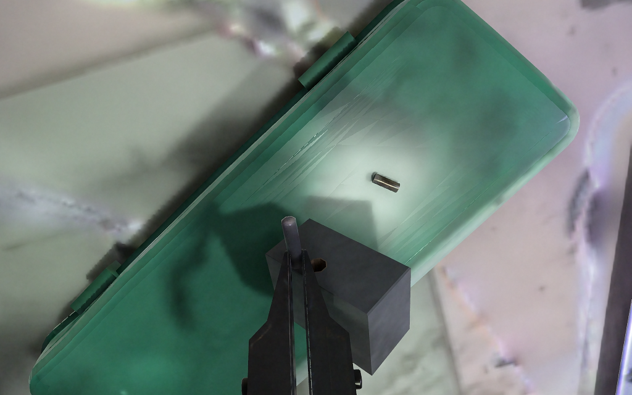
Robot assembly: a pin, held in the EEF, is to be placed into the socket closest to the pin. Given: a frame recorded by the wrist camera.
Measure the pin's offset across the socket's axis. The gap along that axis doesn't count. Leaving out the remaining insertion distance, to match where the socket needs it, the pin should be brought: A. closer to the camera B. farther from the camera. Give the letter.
B
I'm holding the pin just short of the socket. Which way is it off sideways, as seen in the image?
Left.
